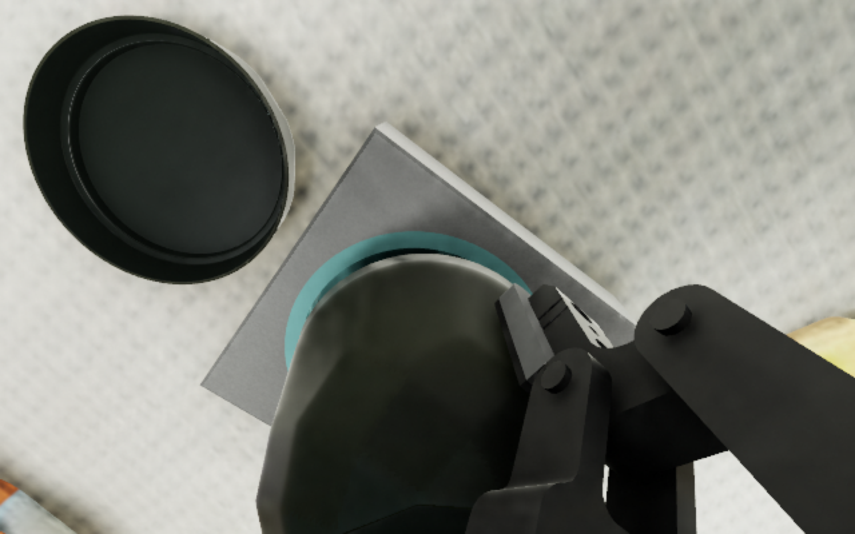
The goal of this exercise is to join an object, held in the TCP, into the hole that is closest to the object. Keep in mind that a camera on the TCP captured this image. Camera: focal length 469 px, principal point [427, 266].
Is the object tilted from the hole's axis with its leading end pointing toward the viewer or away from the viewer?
Toward
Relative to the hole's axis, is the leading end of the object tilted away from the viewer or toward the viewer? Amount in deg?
Toward, 4°
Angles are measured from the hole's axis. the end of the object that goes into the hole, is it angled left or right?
left
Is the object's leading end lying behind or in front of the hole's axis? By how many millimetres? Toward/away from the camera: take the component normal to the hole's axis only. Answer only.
In front, 5 mm
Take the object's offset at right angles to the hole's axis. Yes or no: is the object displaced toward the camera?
Yes
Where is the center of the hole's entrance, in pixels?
[416, 359]
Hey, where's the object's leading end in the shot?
[423, 370]
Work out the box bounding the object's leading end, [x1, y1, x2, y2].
[296, 253, 548, 463]
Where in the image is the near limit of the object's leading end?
[433, 253]
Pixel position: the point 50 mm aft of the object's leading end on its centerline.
[432, 518]
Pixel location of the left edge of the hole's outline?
[300, 350]
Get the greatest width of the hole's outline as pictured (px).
233 px
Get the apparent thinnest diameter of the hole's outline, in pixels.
203 px
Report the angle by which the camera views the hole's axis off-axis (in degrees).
31°
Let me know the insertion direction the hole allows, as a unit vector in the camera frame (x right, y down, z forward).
[0.03, -0.35, 0.94]
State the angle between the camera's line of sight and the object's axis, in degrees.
37°
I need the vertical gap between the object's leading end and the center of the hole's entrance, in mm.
14 mm
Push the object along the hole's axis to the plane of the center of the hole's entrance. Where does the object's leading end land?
[425, 347]
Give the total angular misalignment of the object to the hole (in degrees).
5°
